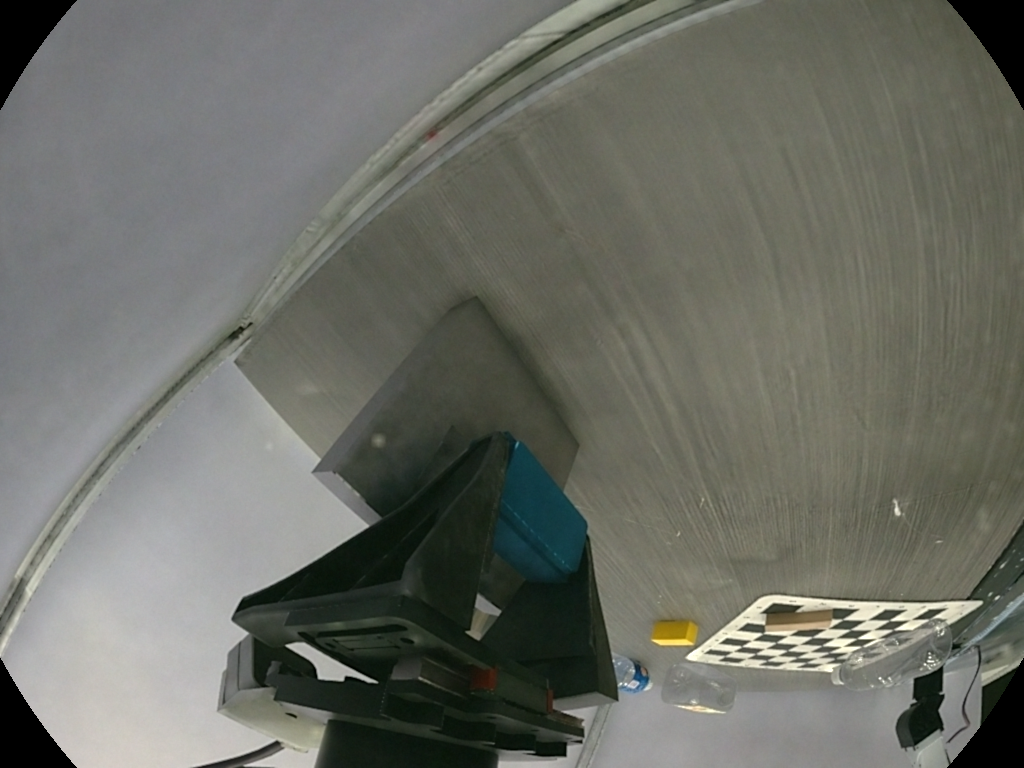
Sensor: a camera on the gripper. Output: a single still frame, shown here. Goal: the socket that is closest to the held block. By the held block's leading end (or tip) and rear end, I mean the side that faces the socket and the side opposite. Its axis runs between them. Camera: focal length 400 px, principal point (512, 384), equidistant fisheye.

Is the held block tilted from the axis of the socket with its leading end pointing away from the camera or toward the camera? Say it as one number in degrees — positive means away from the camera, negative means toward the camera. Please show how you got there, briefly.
If it were straight, the held block would be seen about 48° from end-on
It's seen about 51° from end-on
Its rear end leans 51 - 48 = 3° away from the camera, so its leading end points toward the camera
Final answer: -3
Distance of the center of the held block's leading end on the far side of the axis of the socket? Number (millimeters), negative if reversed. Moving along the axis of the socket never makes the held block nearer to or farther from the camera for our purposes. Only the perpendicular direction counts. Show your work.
Leading end at (502, 517), socket at (480, 506)
Gap along the axis ≈ 9.9 mm
Pushed straight in, it lands at (486, 516)
Its miss has a component of 5.2 px away from the camera
Scale that way ≈ 1.61 px/mm
Offset = 5.2 / 1.61 = 3.2 mm
Final answer: 3.2
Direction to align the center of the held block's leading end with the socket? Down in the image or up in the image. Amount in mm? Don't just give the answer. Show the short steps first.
Leading end at (502, 517), socket at (480, 506)
Gap along the axis ≈ 9.9 mm
Pushed straight in, it lands at (486, 516)
Its miss has a component of 10.2 px down in the image
Scale that way ≈ 2.26 px/mm
Offset = 10.2 / 2.26 = 4.5 mm
Final answer: up, 4.5 mm
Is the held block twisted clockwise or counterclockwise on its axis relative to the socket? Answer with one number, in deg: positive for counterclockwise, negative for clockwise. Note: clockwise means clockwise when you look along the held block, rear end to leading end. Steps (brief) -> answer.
Across its leading end, its midline runs from (490, 548) to (514, 487)
Matched to the socket, that would run from (490, 548) to (513, 487)
So it's rolled about 0°
Final answer: 0
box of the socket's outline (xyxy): [409, 424, 533, 577]
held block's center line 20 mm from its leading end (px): (542, 512)
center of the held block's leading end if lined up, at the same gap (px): (497, 506)
